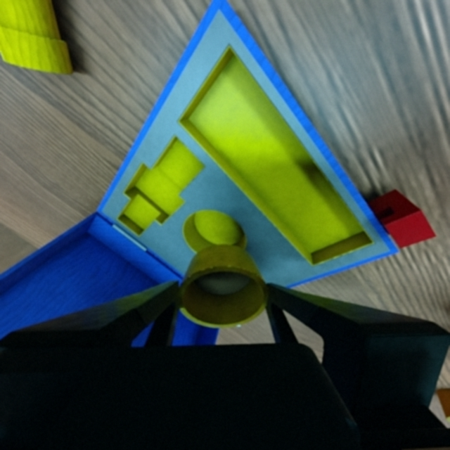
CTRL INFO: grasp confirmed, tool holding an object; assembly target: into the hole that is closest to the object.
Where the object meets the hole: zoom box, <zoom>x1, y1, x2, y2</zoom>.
<zoom>150, 160, 320, 330</zoom>
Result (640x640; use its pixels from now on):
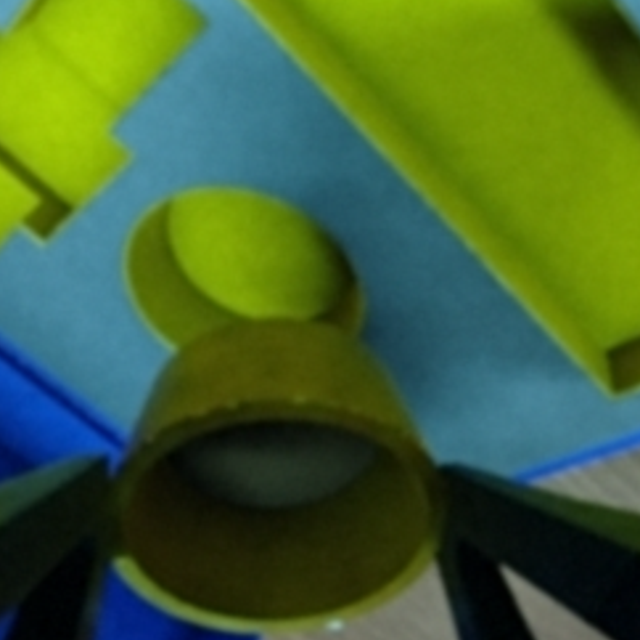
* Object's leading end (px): (272, 417)

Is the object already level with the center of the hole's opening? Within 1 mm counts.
No
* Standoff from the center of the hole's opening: 30.9 mm
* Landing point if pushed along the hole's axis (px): (305, 315)
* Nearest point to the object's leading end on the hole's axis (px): (197, 394)
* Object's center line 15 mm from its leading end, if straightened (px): (252, 481)

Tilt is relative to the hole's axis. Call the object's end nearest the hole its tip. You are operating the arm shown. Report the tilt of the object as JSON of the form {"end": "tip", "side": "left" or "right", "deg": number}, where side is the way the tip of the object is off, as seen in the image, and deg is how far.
{"end": "tip", "side": "left", "deg": 13.3}

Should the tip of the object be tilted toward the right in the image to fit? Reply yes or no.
yes

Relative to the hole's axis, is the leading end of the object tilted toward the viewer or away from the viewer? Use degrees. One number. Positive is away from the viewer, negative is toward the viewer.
10.4

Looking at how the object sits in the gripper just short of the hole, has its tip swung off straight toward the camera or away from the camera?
Its tip has swung 10.4° away from the camera.
